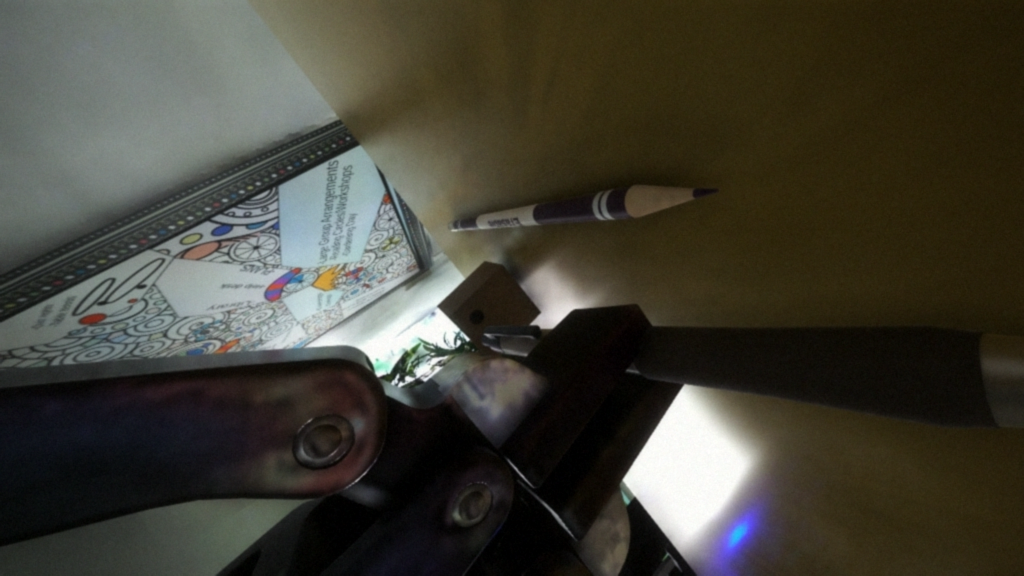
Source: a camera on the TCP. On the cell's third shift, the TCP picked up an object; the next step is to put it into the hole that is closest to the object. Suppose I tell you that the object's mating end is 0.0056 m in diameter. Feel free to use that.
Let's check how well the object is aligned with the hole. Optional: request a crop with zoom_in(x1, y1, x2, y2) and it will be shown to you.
zoom_in(420, 290, 520, 390)
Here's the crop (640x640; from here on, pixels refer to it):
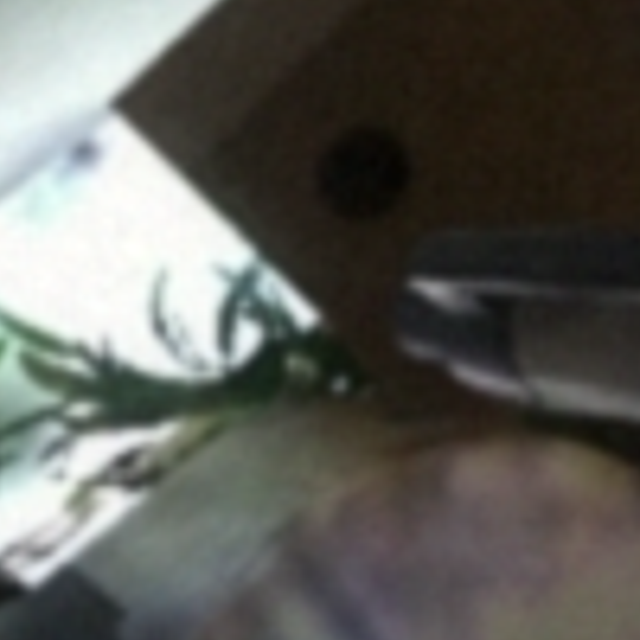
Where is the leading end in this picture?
[425, 316]
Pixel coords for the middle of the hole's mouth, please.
[364, 174]
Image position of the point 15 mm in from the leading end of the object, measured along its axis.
[517, 323]
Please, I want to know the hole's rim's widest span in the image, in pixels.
100 px
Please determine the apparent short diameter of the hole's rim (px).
90 px
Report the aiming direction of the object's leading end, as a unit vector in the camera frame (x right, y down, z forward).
[-0.46, 0.12, 0.88]
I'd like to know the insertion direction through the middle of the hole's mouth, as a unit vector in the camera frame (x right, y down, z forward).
[-0.42, -0.15, 0.90]
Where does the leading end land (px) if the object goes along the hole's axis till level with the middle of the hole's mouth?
[288, 197]
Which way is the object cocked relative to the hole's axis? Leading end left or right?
Left
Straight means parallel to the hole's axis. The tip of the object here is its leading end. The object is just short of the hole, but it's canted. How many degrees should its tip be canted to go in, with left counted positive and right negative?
-4°
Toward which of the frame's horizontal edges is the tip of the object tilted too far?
Toward the bottom edge
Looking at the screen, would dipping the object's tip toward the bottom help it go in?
No
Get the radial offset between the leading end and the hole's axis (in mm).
6.8 mm
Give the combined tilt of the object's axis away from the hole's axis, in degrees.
15°
